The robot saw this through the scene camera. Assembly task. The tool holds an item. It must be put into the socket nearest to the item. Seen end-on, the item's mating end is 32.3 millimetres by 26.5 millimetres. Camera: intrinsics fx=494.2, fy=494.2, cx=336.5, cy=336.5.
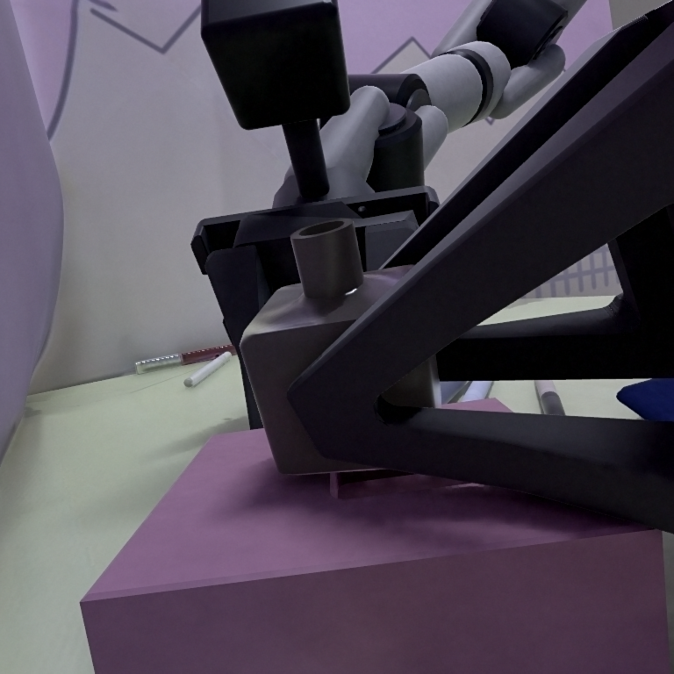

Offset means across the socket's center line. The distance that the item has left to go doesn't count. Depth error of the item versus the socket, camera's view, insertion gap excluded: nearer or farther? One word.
farther
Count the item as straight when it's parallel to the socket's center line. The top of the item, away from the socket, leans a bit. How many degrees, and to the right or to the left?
5° to the left
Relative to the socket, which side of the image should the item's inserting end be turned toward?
Left
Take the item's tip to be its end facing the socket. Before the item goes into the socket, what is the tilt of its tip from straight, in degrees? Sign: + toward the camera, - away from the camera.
-15°
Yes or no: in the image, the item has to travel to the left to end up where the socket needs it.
No
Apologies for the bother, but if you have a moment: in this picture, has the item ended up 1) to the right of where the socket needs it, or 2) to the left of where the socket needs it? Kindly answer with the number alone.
2
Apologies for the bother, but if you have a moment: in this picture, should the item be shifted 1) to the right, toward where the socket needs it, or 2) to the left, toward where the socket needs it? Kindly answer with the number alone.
1
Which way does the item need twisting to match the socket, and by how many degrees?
Counterclockwise, 14°
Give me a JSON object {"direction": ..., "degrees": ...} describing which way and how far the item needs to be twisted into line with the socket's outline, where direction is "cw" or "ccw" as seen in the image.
{"direction": "ccw", "degrees": 14}
